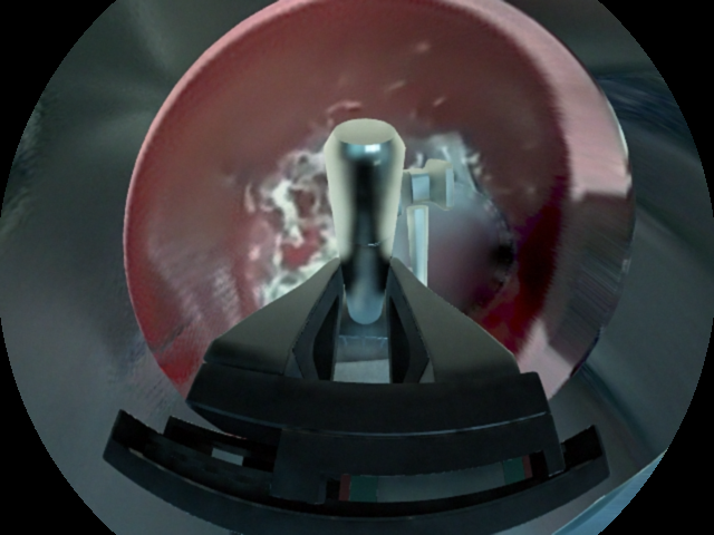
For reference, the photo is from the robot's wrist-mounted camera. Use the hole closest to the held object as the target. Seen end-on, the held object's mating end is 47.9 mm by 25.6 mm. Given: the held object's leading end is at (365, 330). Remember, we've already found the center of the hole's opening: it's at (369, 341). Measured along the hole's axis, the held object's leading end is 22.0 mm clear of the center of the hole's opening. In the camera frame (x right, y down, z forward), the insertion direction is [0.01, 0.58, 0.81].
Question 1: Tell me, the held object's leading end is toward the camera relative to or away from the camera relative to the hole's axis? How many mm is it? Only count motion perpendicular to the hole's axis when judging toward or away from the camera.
0.3 mm away

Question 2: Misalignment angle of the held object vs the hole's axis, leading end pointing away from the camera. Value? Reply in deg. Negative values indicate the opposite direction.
3.5

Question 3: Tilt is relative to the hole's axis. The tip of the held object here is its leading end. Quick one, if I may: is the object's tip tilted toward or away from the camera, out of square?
Away

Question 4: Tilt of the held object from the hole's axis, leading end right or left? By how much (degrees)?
0.9 degrees right

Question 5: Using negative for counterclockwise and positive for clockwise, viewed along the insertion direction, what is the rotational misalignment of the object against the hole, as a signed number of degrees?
+8.7°

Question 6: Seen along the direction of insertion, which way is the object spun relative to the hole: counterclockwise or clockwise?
It's spun clockwise.
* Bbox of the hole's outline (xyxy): [333, 320, 406, 363]
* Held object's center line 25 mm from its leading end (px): (365, 317)
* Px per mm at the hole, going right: 1.3
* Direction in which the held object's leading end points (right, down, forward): [0.03, 0.54, 0.84]
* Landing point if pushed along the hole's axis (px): (364, 340)
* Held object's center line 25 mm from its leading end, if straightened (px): (366, 314)
